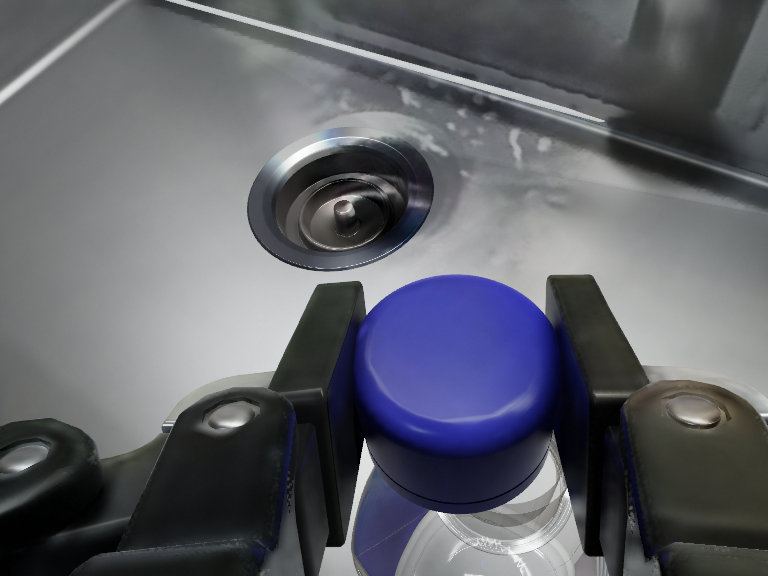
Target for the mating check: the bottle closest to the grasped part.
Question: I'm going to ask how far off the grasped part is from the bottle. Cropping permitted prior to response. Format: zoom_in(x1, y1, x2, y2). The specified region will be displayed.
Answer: zoom_in(300, 166, 710, 576)
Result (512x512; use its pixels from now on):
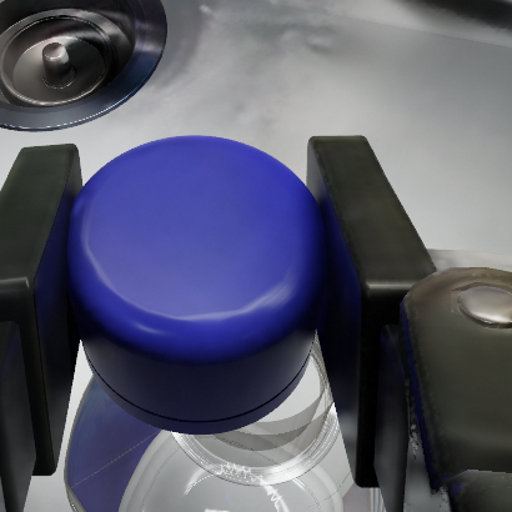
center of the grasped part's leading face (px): (195, 323)
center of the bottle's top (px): (257, 346)
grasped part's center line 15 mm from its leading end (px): (193, 259)
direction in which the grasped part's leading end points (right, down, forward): [0.10, 0.65, 0.75]
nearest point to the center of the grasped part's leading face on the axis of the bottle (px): (262, 305)

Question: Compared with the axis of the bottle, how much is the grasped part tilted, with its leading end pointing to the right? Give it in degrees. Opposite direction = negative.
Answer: 0.3

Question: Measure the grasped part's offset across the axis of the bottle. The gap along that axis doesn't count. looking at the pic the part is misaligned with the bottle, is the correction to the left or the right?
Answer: to the right

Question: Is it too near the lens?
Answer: Yes

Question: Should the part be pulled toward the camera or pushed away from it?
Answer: pushed

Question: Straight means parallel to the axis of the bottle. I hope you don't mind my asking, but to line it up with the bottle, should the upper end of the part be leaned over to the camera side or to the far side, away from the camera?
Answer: Camera side

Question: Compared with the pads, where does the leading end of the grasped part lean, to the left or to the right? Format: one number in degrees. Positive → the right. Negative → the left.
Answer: -0.2
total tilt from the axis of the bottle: 7.5°
